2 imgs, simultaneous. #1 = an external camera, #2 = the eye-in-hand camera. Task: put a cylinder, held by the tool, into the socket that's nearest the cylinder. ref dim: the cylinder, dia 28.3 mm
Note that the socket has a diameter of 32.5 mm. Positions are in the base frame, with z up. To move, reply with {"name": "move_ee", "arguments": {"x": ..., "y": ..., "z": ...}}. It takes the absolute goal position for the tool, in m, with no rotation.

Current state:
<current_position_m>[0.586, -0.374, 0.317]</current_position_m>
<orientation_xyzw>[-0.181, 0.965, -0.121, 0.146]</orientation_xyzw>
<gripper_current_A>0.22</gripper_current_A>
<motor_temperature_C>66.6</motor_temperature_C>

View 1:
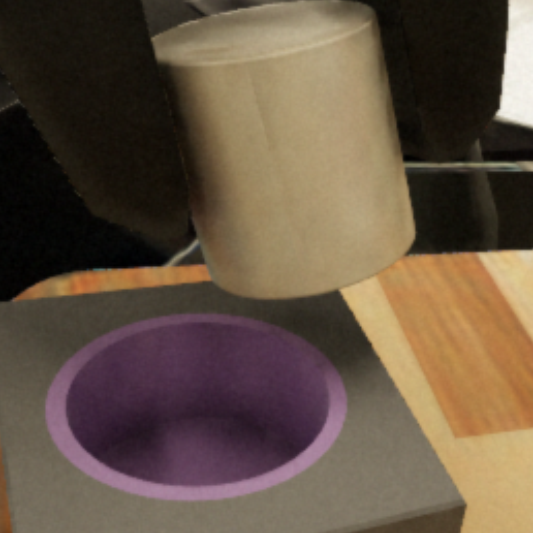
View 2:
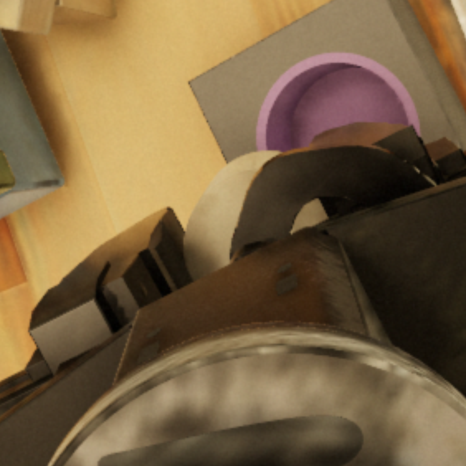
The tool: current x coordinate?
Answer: 0.586 m
